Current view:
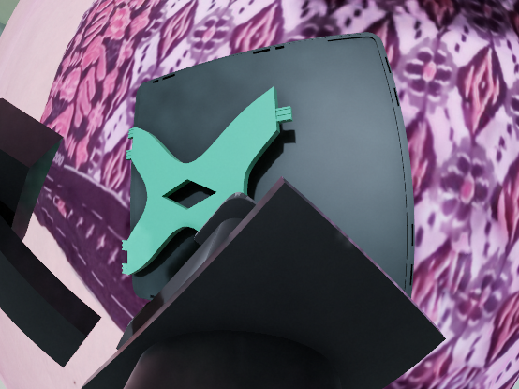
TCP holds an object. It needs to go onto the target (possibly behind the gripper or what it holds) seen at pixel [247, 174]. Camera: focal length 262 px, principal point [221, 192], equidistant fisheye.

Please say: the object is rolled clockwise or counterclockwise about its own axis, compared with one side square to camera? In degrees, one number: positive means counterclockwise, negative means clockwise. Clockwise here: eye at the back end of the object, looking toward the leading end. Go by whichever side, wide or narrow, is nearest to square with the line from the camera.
11
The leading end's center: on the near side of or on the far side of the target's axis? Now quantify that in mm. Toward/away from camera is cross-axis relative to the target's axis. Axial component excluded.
28.5 mm to the far side
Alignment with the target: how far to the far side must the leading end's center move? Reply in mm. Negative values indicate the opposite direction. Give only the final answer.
-28.5
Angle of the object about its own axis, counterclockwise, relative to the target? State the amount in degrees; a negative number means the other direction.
0
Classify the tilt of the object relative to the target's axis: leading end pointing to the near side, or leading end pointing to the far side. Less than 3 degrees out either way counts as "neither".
near side
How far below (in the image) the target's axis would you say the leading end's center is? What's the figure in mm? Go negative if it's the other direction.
23.0
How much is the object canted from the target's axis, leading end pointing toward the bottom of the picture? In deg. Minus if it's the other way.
1
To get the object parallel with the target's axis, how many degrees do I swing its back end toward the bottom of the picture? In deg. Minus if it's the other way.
1
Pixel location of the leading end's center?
[193, 195]
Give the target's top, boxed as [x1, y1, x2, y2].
[132, 30, 408, 320]
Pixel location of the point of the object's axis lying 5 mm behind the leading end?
[188, 194]
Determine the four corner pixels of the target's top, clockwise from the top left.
[136, 84], [378, 30], [408, 320], [132, 296]
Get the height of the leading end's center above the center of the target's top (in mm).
16.6
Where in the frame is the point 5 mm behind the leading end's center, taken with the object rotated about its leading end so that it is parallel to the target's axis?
[189, 194]
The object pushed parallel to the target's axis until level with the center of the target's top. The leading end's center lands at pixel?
[204, 196]
